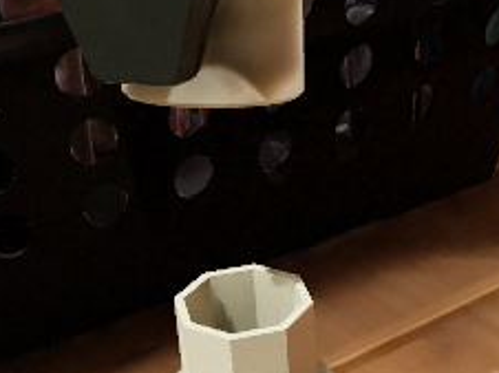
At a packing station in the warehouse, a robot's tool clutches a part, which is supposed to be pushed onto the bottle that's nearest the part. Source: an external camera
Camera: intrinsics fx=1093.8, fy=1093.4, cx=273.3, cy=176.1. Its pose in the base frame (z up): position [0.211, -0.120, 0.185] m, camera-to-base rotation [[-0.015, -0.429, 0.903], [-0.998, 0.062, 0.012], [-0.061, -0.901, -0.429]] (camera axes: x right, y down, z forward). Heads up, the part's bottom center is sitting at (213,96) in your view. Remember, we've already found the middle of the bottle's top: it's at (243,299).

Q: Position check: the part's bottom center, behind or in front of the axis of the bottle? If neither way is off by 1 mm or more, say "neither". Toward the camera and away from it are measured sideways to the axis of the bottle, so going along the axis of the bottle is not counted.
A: behind
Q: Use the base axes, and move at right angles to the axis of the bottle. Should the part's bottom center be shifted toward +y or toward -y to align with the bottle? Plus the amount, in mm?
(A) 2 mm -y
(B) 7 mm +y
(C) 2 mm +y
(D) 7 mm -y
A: A
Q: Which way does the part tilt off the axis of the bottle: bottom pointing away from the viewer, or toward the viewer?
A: toward
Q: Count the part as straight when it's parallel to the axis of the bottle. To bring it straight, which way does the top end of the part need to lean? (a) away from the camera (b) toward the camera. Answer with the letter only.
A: b
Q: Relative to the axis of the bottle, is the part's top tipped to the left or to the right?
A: right
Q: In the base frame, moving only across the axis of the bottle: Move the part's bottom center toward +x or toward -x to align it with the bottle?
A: -x
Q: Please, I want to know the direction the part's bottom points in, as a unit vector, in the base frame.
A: [-0.24, 0.07, -0.97]
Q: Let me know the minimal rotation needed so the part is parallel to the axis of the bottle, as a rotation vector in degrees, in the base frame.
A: [-4, -14, 0]
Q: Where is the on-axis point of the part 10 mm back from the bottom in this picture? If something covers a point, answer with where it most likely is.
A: (213,29)
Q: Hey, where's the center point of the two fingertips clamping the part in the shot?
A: (206,65)
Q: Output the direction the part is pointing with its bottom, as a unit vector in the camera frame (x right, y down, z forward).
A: [0.00, 0.98, 0.20]
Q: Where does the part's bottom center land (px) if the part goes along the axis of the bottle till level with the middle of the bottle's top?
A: (231,289)
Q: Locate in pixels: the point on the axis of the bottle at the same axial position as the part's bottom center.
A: (226,103)
